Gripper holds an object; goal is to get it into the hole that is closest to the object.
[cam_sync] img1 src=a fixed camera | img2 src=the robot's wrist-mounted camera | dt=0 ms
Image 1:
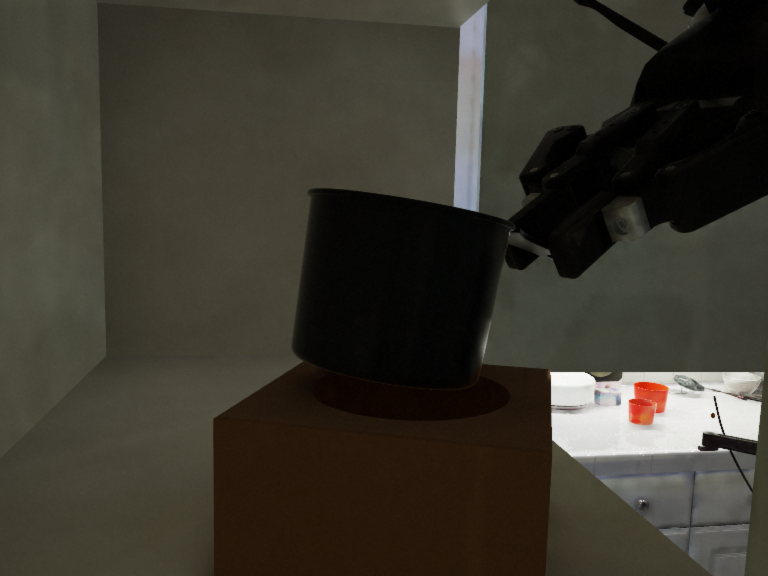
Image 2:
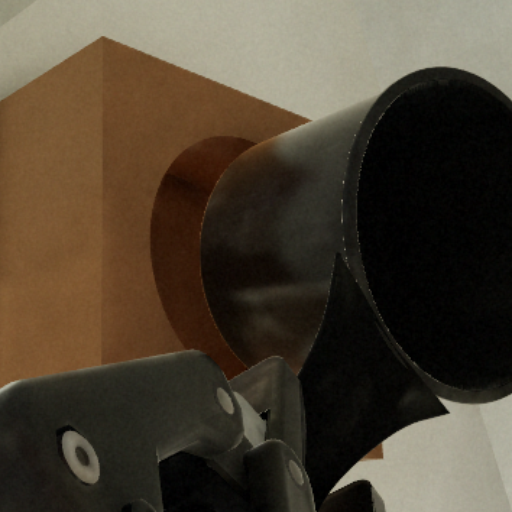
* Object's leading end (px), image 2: (297, 265)
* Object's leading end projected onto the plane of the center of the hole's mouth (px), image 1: (383, 387)
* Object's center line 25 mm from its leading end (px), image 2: (361, 253)
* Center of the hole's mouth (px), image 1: (410, 389)
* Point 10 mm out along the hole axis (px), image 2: (279, 256)
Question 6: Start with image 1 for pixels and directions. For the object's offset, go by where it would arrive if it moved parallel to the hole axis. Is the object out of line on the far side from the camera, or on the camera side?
On the far side from the camera, 2.1 mm.
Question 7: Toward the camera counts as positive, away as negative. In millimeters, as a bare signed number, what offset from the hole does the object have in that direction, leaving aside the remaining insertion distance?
-2.1
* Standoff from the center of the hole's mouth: 7.1 mm
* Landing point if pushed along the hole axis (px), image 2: (279, 271)
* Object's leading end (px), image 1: (383, 368)
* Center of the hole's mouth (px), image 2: (253, 264)
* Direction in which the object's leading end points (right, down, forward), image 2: [-0.59, 0.09, 0.80]
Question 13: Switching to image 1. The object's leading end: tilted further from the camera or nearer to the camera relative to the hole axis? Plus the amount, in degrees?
5.1° nearer
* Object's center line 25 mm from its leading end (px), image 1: (395, 302)
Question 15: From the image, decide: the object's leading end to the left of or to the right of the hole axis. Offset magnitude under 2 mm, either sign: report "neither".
Left
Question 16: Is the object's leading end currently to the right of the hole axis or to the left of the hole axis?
Left
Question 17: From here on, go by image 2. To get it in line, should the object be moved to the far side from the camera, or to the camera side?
To the camera side, 9.7 mm.
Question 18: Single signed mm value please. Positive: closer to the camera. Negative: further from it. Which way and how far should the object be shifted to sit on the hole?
9.7
